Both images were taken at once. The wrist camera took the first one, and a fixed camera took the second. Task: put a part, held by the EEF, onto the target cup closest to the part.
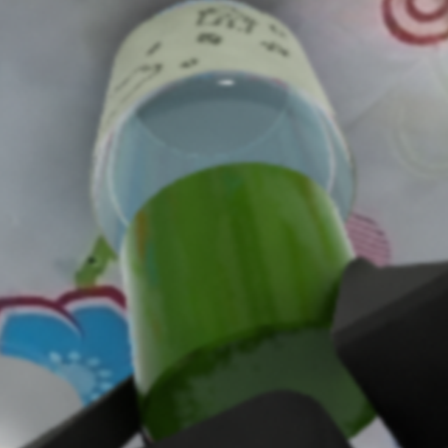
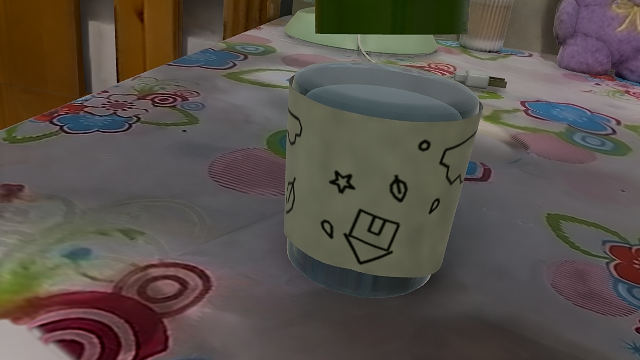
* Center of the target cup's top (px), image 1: [225, 200]
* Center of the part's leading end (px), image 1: [232, 249]
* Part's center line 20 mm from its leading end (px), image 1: [248, 313]
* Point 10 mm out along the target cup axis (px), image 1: [228, 222]
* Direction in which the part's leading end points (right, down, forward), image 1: [-0.17, -0.54, 0.82]
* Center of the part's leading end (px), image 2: [390, 33]
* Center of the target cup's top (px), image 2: [386, 81]
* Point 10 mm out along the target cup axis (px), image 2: [391, 52]
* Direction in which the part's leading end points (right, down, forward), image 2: [0.00, 0.97, 0.26]
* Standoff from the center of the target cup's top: 15.7 mm
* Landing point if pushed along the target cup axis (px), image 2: [383, 78]
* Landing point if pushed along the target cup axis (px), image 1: [227, 212]

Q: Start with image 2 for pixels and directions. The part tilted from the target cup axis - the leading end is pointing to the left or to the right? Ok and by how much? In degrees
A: Right, 7 deg

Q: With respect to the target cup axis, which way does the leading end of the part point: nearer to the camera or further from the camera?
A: Nearer

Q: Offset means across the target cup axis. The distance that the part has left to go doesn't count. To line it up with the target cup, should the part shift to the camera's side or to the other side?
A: the camera's side

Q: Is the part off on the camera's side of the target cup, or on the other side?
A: the other side

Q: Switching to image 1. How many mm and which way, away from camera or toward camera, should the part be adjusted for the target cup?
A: 3.7 mm toward the camera.

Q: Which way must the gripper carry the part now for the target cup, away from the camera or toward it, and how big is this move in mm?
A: Toward the camera, 3.7 mm.
